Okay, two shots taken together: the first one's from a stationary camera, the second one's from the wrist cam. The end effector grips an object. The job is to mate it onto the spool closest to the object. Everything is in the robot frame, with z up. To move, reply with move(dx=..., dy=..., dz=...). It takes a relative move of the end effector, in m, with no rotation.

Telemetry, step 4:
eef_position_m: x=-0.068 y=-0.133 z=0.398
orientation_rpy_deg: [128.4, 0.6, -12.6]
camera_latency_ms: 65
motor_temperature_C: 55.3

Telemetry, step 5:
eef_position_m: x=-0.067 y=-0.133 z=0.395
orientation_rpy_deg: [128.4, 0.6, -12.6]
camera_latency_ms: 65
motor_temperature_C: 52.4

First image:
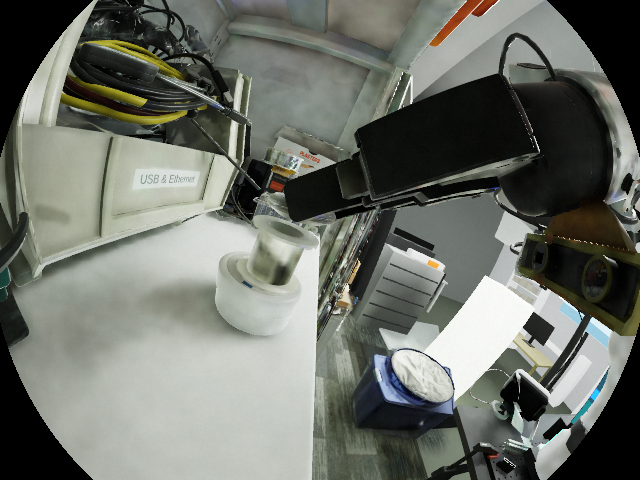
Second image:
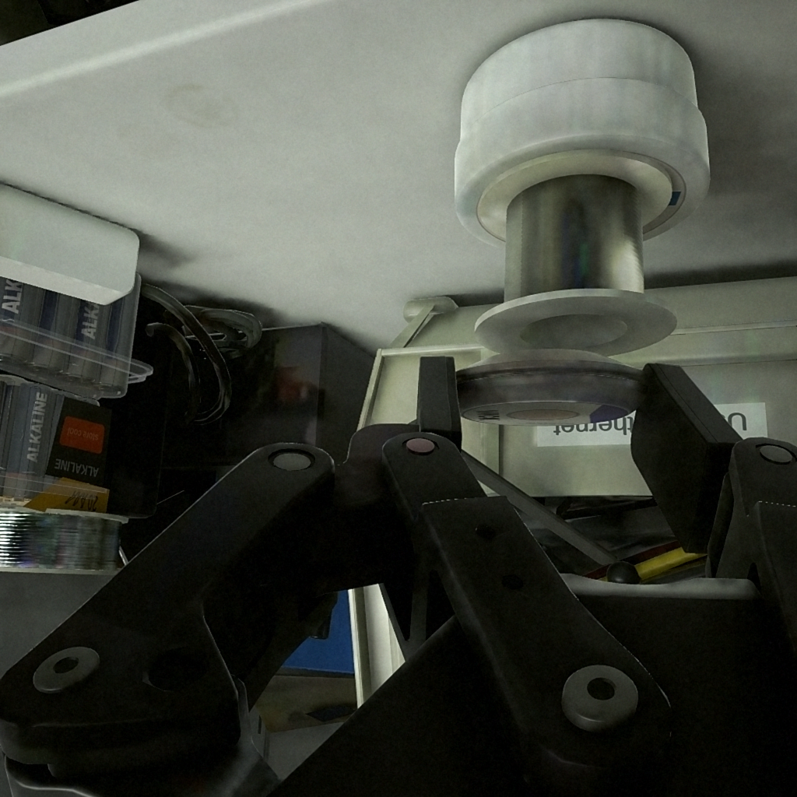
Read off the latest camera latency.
65 ms
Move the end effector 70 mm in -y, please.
move(dx=0.000, dy=-0.070, dz=0.000)
